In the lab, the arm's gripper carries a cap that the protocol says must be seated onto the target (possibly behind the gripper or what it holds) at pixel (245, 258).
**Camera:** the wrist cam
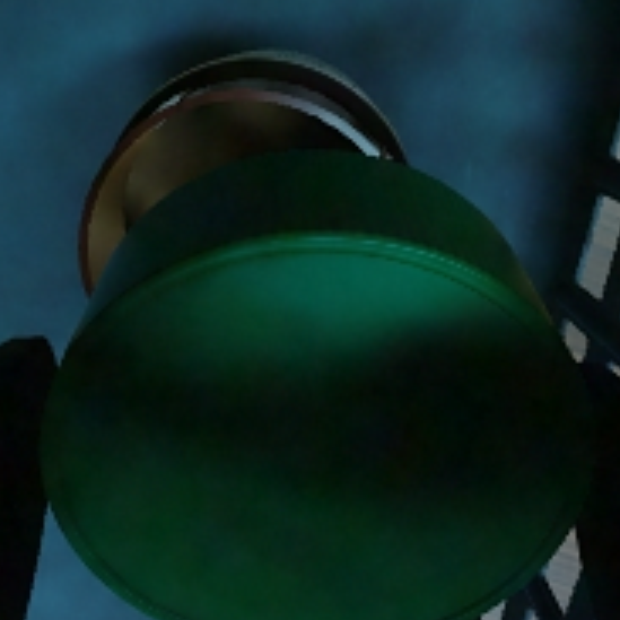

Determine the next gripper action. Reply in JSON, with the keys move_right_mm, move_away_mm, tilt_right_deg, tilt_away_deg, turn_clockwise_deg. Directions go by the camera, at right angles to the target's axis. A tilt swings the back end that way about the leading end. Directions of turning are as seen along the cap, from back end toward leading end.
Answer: {"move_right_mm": -12.8, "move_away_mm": -8.1, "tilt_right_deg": -3, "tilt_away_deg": -10, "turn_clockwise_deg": 0}
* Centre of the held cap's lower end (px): (312, 355)
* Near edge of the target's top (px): (266, 89)
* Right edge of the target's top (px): (414, 281)
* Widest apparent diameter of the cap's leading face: 445 px
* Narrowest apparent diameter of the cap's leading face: 367 px
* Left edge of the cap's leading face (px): (89, 333)
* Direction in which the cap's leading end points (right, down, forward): [0.00, -0.36, 0.93]
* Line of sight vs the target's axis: 21.0°
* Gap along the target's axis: 16 mm
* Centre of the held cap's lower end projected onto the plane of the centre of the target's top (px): (312, 311)
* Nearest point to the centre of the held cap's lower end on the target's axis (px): (235, 295)
